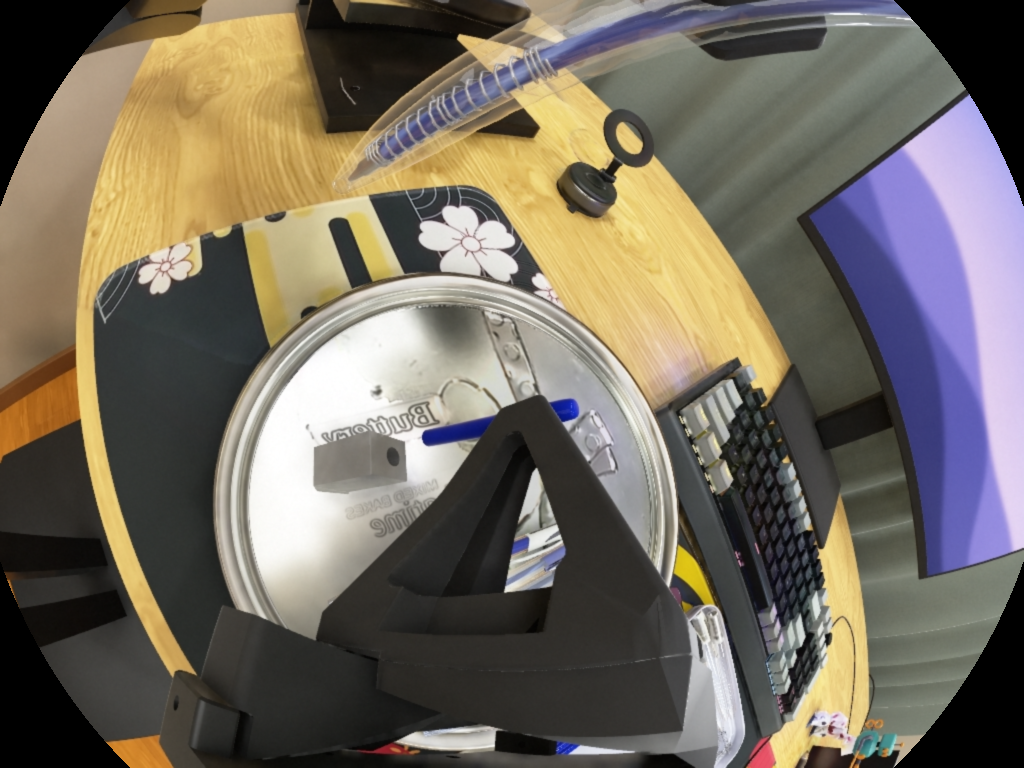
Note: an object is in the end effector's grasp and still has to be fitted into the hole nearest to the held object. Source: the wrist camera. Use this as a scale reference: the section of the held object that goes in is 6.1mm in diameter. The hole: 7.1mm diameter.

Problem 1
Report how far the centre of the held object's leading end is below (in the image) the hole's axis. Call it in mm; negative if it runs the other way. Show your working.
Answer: Leading end at x=427, y=438, hole at x=393, y=456
Gap along the axis ≈ 14.6 mm
Pushed straight in, it lands at x=396, y=446
Its miss has a component of 9.3 px up in the image
Scale that way ≈ 2.72 px/mm
Offset = 9.3 / 2.72 = 3.4 mm
Answer: -3.4
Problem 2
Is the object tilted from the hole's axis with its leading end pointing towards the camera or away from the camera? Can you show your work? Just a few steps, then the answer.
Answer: If it were straight, the object would be seen about 56° from end-on
It's seen about 47° from end-on
Its rear end leans 56 - 47 = 9° towards the camera, so its leading end points away from the camera
Answer: Away
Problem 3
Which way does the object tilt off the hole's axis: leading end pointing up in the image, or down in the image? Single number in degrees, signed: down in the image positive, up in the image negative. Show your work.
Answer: Leading end at x=427, y=438
50 mm back along its center line: x=557, y=411
If it were straight, that would be at x=563, y=400
The difference has a component of 9.0 px down in the image
At about 3.42 px/mm, that's 9.0 / 3.42 = 2.6 mm
Its rear end leans asin(2.6 / 50) = 3° that way, so its leading end points up in the image
Answer: -3
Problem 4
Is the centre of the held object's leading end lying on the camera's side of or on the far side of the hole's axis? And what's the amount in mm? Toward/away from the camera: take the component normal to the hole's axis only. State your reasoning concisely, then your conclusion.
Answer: Leading end at x=427, y=438, hole at x=393, y=456
Gap along the axis ≈ 14.6 mm
Pushed straight in, it lands at x=396, y=446
Its miss has a component of 5.8 px away from the camera
Scale that way ≈ 1.68 px/mm
Offset = 5.8 / 1.68 = 3.5 mm
Answer: Far side, 3.5 mm
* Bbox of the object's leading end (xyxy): [421, 429, 433, 446]
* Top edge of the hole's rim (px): x=390, y=447
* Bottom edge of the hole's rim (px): x=395, y=466
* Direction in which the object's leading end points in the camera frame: [-0.85, 0.23, 0.48]
